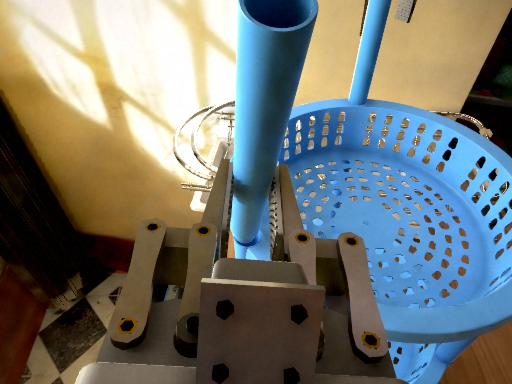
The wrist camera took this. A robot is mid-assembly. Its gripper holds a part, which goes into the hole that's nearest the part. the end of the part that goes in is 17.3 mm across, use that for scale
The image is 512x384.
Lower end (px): (244, 233)
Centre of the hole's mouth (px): (247, 236)
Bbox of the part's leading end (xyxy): [234, 223, 255, 243]
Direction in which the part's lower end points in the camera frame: [-0.07, 0.39, 0.92]
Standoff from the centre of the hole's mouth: 0.0049 m
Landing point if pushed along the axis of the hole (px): (244, 237)
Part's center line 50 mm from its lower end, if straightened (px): (243, 189)

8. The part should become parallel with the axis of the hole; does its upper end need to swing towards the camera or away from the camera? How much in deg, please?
Away, 21.3°

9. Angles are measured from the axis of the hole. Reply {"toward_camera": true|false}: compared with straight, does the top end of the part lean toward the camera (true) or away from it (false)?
{"toward_camera": true}

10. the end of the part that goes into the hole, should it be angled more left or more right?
right
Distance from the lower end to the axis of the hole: 0.0023 m
